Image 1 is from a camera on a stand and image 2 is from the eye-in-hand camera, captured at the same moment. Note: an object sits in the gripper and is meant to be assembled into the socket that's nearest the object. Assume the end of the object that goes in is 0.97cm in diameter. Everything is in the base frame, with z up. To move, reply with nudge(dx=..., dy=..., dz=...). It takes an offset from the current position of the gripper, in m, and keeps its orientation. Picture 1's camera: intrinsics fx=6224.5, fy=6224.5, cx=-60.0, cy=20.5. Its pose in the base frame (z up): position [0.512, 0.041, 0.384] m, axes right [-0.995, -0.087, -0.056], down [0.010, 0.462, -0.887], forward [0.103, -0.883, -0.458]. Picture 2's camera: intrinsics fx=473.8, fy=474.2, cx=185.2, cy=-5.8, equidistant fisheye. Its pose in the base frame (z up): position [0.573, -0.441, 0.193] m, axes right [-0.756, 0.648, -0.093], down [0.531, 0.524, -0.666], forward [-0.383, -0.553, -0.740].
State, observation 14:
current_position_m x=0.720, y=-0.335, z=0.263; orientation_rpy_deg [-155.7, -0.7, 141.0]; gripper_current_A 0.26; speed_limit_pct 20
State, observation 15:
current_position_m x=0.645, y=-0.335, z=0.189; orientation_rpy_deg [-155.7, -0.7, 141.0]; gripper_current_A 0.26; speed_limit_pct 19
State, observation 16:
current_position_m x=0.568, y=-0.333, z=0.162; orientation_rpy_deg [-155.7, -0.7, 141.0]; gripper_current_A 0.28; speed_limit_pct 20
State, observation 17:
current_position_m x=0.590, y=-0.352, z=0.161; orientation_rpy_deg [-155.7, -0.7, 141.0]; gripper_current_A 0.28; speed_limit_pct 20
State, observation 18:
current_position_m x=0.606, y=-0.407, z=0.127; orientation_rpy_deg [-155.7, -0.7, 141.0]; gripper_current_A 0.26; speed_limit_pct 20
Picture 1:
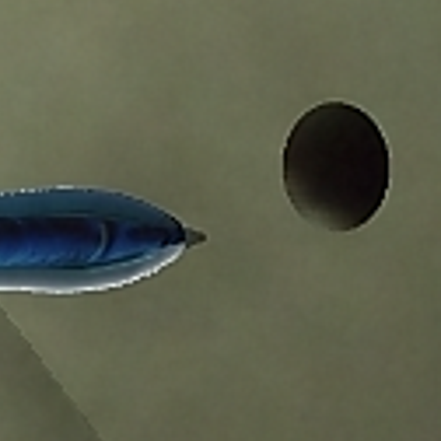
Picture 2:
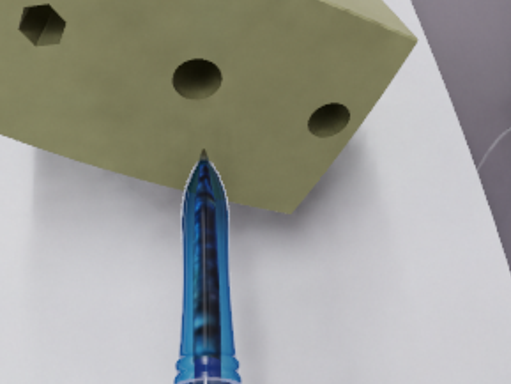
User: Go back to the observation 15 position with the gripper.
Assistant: nudge(dx=0.039, dy=0.072, dz=0.062)
